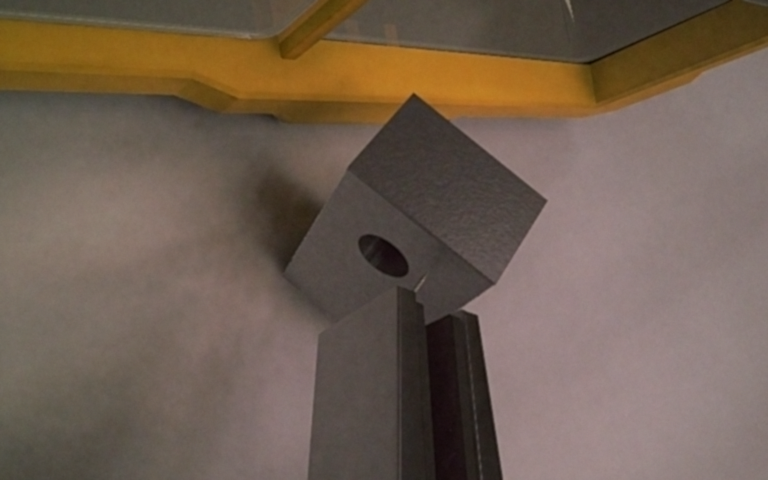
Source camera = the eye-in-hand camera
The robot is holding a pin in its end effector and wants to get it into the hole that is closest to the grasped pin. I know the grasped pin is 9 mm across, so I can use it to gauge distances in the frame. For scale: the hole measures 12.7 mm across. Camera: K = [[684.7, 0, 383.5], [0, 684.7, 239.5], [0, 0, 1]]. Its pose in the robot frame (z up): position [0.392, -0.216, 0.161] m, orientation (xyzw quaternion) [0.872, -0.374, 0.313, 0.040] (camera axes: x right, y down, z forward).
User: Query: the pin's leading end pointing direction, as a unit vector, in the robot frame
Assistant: [1.00, 0.02, 0.07]
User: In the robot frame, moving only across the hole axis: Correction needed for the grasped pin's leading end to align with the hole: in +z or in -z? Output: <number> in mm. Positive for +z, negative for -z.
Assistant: -10.0
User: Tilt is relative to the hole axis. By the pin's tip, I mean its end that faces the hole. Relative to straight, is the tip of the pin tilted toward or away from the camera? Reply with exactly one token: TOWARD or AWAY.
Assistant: TOWARD
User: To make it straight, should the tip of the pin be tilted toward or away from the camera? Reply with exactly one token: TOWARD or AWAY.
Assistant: AWAY
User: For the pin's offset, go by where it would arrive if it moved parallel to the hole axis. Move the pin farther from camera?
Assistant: Yes
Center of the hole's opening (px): (383, 256)
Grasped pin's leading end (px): (428, 271)
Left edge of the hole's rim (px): (358, 238)
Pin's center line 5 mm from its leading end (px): (415, 289)
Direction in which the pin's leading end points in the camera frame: [0.55, -0.70, 0.45]
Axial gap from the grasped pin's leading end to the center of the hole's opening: 0.4 mm
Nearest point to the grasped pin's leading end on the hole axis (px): (382, 257)
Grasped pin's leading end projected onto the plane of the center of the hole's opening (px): (429, 269)
